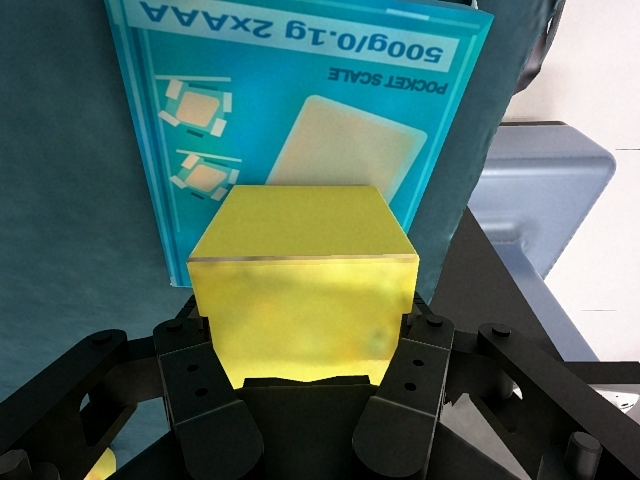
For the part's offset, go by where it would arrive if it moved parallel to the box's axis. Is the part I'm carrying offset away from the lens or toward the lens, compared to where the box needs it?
It's offset away from the lens.
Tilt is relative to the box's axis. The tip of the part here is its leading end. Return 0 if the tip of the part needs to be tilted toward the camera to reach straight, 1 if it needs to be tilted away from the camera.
0
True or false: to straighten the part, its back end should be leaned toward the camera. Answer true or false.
false
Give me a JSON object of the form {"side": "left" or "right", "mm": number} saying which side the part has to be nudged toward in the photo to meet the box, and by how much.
{"side": "left", "mm": 8.0}
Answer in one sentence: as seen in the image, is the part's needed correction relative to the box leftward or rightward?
Its needed correction is leftward.
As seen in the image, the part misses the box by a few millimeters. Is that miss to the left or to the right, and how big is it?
To the right, 8.0 mm
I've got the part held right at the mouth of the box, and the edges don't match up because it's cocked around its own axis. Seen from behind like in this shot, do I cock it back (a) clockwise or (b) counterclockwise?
a
